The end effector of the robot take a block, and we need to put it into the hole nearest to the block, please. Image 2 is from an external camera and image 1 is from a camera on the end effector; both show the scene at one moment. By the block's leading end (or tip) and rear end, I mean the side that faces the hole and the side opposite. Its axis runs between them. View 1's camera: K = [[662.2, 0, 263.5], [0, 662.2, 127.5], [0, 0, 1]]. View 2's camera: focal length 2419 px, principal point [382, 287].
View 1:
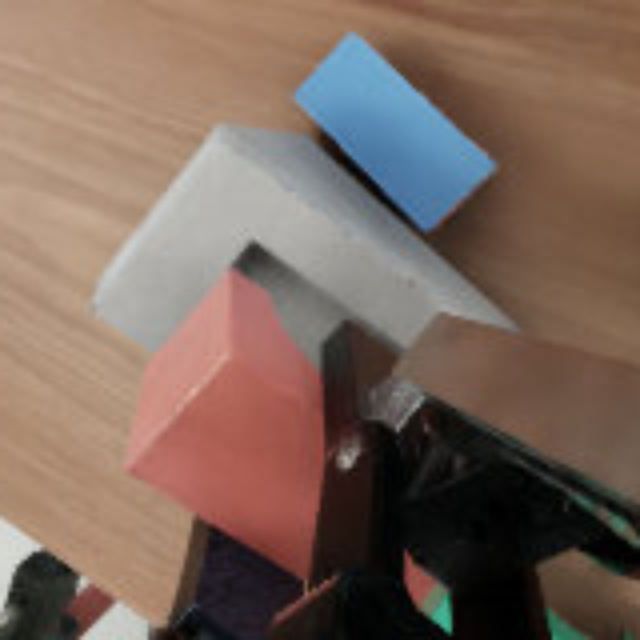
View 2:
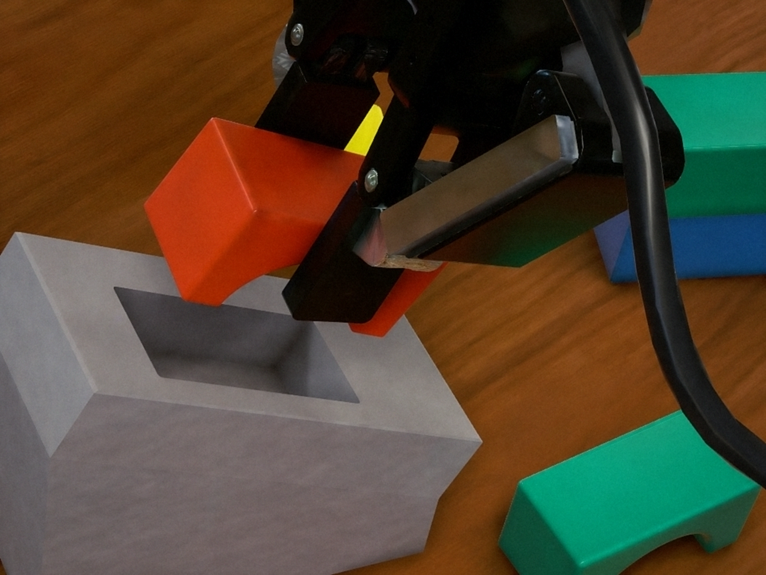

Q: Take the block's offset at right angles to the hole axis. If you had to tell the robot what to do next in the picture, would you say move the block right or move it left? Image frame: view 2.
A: I'd say move it right.
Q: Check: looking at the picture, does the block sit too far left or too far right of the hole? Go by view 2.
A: Too far left
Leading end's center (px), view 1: [298, 392]
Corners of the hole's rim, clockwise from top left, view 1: [251, 238], [439, 373], [365, 460], [176, 333]
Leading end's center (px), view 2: [264, 274]
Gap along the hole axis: 23 mm
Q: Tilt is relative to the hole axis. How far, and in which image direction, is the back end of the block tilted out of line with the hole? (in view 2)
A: 5° to the right
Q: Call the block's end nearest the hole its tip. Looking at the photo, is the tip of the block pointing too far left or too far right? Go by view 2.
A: It's pointing too far left.
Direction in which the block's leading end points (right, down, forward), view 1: [-0.04, -0.26, 0.96]
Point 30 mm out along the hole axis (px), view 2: [304, 253]
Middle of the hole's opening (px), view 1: [310, 354]
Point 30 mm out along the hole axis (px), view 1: [333, 429]
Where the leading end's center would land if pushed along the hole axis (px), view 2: [215, 344]
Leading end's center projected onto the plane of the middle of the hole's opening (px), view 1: [286, 340]
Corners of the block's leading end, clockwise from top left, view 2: [140, 205], [340, 248], [383, 340], [181, 302]
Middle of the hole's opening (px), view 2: [239, 346]
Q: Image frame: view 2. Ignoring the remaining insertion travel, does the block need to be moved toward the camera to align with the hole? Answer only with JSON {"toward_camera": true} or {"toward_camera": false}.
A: {"toward_camera": false}
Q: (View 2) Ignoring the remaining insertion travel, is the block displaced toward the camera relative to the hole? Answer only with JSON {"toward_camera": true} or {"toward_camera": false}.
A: {"toward_camera": true}
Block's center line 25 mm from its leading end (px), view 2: [326, 200]
